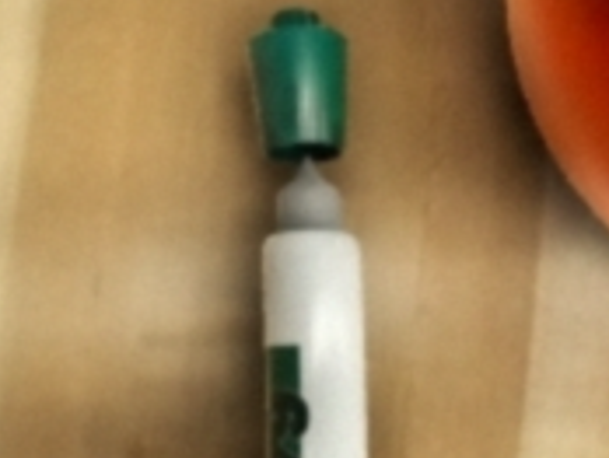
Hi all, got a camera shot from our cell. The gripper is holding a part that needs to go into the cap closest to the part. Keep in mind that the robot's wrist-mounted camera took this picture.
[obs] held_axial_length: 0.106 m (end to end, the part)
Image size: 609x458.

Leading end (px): (307, 157)
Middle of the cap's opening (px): (304, 153)
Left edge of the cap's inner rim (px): (266, 155)
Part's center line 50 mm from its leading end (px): (316, 434)
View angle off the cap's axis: 75°
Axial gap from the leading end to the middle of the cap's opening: 1.3 mm
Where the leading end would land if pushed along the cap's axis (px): (306, 150)
